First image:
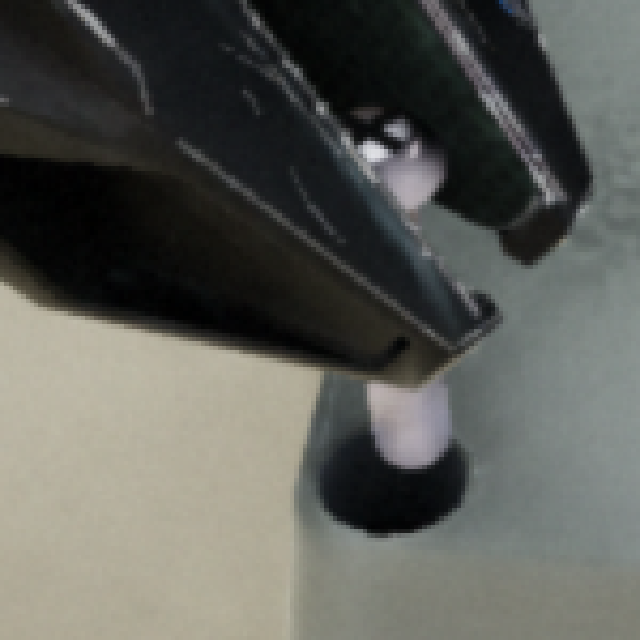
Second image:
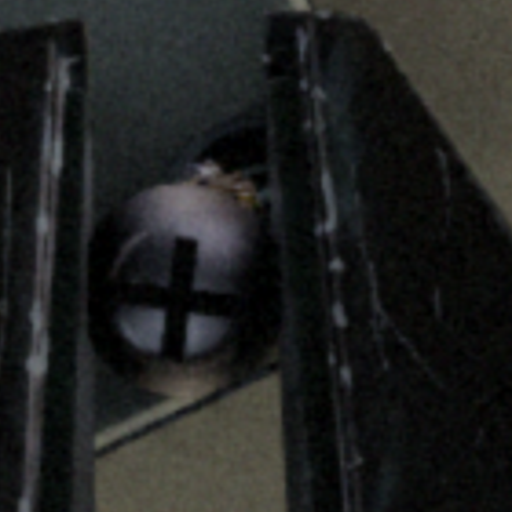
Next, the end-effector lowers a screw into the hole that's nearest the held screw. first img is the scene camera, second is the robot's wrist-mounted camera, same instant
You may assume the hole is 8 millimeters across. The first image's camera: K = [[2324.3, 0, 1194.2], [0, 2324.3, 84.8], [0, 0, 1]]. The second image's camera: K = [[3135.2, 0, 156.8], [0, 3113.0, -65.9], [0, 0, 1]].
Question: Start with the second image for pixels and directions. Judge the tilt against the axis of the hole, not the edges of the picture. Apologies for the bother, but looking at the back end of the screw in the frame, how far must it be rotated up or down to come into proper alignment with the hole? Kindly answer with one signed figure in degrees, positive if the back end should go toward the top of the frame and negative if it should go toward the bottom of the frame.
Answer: +8°

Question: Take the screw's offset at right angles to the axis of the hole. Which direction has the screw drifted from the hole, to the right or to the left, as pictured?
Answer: It has drifted to the left.

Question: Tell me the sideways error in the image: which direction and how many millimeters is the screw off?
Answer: Left, 1.8 mm

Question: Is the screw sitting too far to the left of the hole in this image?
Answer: Yes
